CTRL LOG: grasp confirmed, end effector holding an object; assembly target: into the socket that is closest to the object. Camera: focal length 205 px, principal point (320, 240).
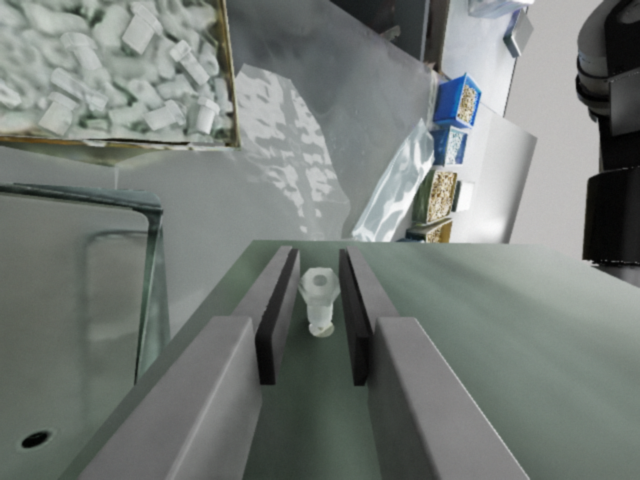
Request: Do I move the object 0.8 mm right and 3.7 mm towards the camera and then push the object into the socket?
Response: Not yet. Swing the object's back end 14.2° away from the camera, pivoting on its leading end. Then make that move, and slide it straight in.
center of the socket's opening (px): (321, 326)
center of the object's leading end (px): (319, 316)
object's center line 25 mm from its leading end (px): (319, 280)
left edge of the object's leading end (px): (307, 316)
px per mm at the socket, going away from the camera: 1.8
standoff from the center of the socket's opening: 2.1 mm
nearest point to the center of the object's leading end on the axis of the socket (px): (321, 323)
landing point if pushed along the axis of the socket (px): (319, 320)
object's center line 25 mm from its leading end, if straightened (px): (319, 269)
